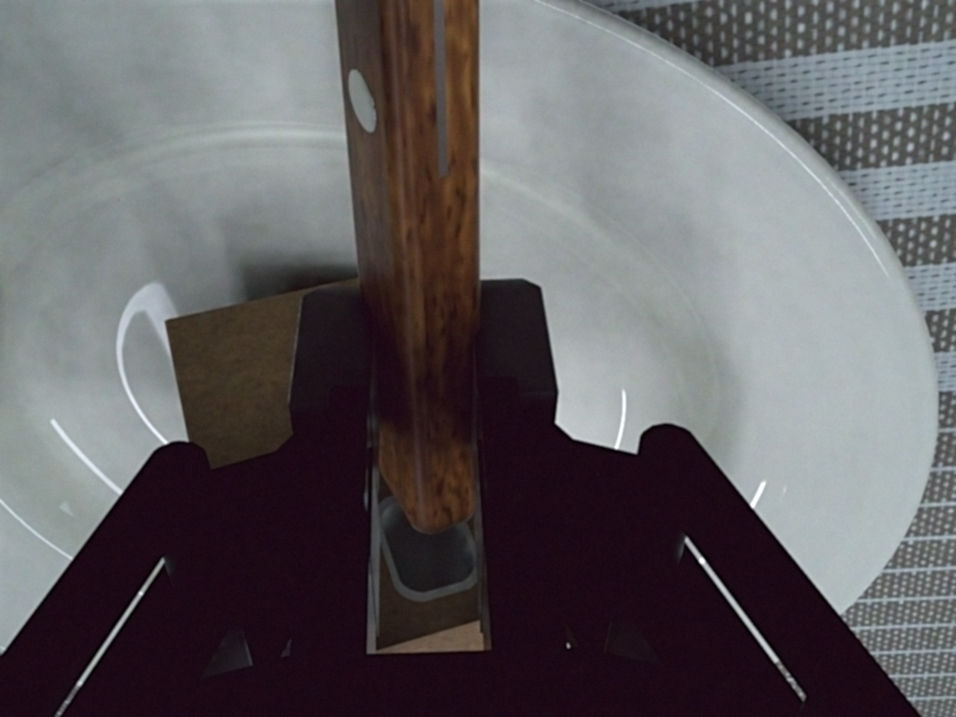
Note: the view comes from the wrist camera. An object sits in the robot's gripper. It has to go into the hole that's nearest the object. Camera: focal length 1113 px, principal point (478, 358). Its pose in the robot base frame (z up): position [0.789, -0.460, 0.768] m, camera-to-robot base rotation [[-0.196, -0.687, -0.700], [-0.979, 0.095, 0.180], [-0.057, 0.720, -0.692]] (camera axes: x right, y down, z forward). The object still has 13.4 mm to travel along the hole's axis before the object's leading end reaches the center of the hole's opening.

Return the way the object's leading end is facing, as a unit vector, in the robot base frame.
[-0.98, 0.20, -0.01]
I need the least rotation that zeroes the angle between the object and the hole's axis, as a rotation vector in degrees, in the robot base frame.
[0, 0, 0]
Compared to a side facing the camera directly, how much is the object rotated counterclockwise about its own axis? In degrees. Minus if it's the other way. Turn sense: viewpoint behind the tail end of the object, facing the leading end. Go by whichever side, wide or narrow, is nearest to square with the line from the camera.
+25
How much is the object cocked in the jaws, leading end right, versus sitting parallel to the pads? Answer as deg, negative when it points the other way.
0
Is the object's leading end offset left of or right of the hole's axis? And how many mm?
0.4 mm right
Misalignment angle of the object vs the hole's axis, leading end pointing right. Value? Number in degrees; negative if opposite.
0
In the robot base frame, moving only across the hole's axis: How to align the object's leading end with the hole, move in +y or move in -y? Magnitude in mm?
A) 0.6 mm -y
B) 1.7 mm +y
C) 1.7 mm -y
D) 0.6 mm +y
D
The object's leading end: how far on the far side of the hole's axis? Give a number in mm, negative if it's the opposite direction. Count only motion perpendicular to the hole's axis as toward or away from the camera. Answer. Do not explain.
-2.0
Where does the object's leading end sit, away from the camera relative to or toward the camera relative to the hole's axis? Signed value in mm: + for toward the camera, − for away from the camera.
+2.0
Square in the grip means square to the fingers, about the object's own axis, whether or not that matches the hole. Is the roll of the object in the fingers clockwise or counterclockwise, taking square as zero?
counterclockwise
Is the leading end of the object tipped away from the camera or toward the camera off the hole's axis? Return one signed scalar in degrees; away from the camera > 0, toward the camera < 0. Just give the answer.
0
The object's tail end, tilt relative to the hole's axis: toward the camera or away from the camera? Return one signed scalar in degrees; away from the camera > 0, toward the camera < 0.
0
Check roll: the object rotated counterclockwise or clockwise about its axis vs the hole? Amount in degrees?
10 degrees counterclockwise
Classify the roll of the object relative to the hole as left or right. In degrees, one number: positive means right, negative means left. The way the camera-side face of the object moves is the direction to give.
+10
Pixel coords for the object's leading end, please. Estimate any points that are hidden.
(427, 495)
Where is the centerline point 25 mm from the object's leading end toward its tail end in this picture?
(422, 368)
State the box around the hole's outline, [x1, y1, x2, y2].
[380, 493, 474, 592]
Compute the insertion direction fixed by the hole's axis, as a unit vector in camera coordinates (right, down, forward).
[0.00, 0.69, 0.72]
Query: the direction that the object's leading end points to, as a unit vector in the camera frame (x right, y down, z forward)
[-0.01, 0.69, 0.73]
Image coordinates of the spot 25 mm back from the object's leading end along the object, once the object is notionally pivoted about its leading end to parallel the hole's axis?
(421, 367)
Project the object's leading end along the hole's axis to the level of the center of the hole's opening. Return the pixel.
(430, 552)
